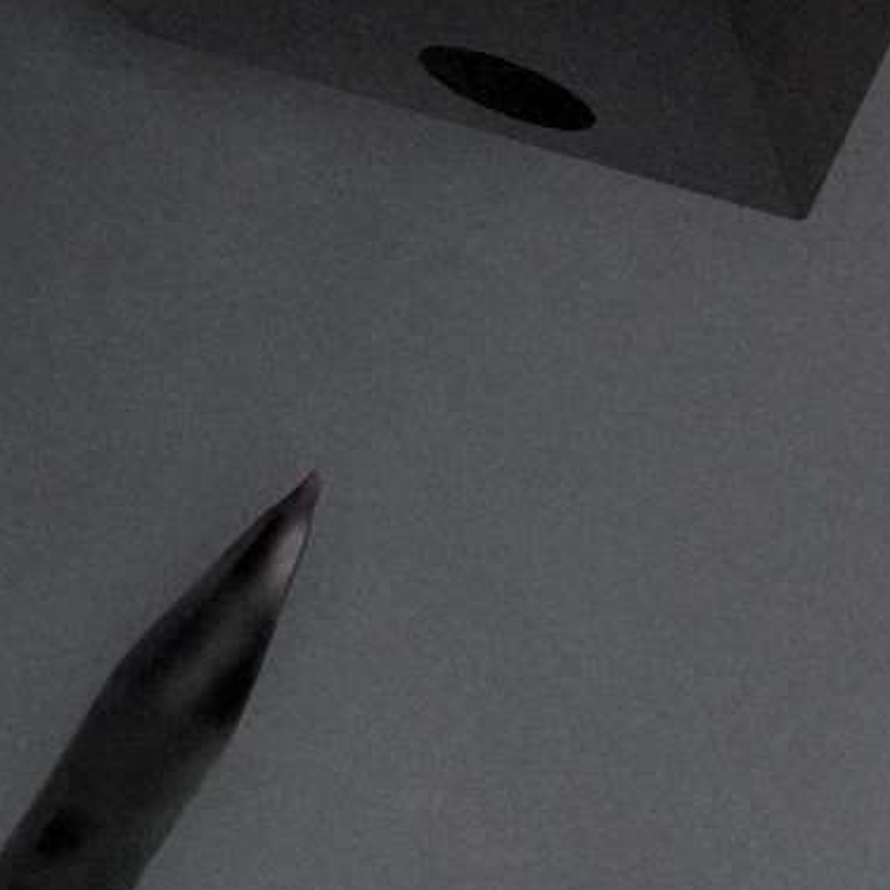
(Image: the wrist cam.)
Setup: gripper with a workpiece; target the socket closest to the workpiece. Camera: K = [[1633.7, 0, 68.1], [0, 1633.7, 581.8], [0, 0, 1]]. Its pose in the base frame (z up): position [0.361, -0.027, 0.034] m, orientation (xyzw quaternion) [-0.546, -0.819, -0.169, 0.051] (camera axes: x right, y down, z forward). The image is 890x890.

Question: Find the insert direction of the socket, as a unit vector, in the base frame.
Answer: [-1.00, 0.00, 0.00]
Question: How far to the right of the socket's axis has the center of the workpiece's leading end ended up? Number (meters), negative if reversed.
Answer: -0.0007
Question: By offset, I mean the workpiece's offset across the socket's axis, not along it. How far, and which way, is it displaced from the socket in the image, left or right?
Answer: 0.7 mm left
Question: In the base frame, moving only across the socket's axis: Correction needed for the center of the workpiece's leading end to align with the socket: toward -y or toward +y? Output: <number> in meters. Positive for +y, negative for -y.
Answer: -0.0007
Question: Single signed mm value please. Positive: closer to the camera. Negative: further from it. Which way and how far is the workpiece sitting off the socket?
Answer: -3.0
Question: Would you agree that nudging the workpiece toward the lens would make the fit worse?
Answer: No
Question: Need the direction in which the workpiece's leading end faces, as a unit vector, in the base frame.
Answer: [-0.99, 0.13, 0.07]
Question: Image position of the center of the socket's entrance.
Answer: [505, 89]
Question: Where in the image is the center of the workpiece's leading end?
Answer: [319, 473]
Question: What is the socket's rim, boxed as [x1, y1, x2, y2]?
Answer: [417, 45, 596, 130]
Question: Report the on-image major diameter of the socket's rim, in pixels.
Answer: 190
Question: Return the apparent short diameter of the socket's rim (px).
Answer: 52
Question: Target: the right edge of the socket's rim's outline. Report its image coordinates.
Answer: [595, 125]
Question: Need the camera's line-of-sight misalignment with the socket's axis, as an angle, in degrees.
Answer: 75
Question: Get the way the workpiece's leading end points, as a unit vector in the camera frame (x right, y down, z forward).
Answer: [0.53, -0.84, -0.12]
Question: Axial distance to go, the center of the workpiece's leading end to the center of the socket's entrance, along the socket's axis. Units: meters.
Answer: 0.0280 m
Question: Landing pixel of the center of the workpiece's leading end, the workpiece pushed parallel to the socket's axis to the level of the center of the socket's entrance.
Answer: [490, 96]
